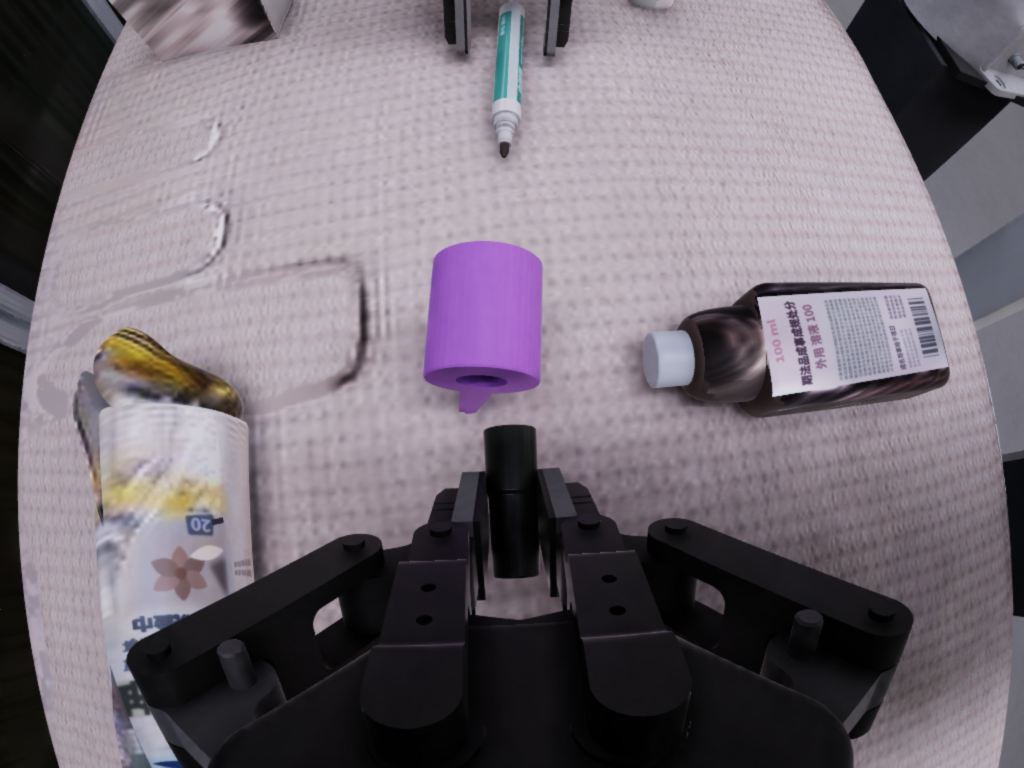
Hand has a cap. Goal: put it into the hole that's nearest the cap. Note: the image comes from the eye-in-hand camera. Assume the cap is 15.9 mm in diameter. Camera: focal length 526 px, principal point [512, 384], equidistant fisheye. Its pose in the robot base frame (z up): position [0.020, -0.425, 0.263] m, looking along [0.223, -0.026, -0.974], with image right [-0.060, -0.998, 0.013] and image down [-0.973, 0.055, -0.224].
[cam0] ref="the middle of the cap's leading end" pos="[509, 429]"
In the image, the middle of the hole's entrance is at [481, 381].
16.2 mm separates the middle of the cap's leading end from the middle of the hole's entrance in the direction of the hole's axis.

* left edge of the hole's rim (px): [455, 380]
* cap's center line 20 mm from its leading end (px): [512, 496]
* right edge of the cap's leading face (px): [536, 428]
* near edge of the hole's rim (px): [481, 375]
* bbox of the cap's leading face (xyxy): [483, 424, 536, 434]
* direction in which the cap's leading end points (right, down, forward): [-0.05, -0.96, 0.28]
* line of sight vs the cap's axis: 79°
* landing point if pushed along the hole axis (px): [511, 377]
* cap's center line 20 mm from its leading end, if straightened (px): [507, 496]
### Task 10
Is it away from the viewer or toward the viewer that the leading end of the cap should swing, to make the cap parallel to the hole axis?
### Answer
toward
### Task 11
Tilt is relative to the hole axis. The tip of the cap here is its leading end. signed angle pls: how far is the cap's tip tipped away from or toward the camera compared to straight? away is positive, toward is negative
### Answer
+3°
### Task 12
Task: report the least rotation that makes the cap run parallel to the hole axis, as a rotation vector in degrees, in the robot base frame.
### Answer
[0, -3, -5]
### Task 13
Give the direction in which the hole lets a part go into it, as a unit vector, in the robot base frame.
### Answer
[1.00, -0.09, 0.00]
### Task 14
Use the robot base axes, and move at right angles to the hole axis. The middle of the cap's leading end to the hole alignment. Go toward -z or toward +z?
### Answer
-z
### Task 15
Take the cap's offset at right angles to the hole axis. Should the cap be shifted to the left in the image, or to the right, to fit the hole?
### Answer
It should be shifted to the left.
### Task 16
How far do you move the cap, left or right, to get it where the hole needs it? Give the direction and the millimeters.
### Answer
9.2 mm left
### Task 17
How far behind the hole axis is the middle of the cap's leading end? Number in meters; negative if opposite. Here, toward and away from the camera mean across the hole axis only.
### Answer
-0.0074
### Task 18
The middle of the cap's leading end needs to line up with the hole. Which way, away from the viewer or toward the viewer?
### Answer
away
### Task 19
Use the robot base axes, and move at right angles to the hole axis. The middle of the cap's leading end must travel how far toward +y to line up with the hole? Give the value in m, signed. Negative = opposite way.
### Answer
0.0094
